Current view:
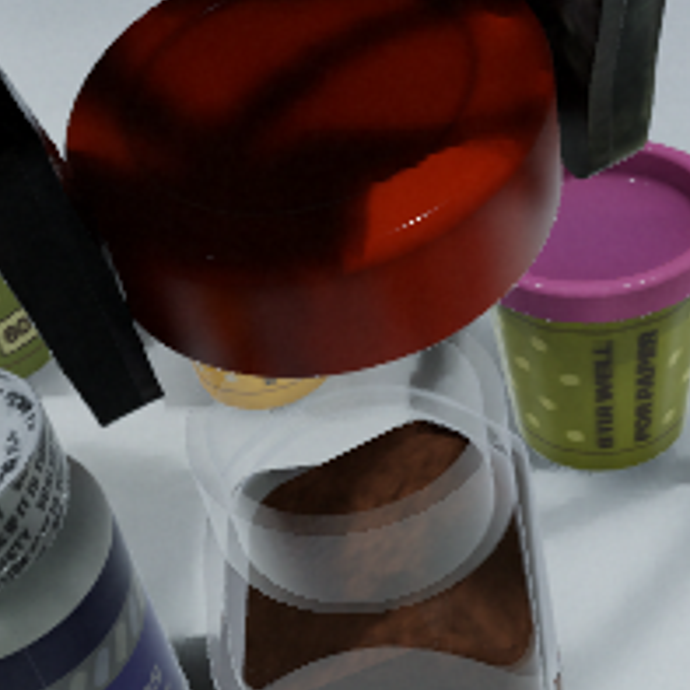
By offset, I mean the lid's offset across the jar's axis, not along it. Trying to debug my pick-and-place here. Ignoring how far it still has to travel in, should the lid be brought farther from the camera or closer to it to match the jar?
Farther

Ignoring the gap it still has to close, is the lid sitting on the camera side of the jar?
Yes

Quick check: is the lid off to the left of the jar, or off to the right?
It's off to the right.

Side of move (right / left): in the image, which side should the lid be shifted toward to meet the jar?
Left

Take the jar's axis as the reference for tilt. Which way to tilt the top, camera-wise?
Away from the camera.
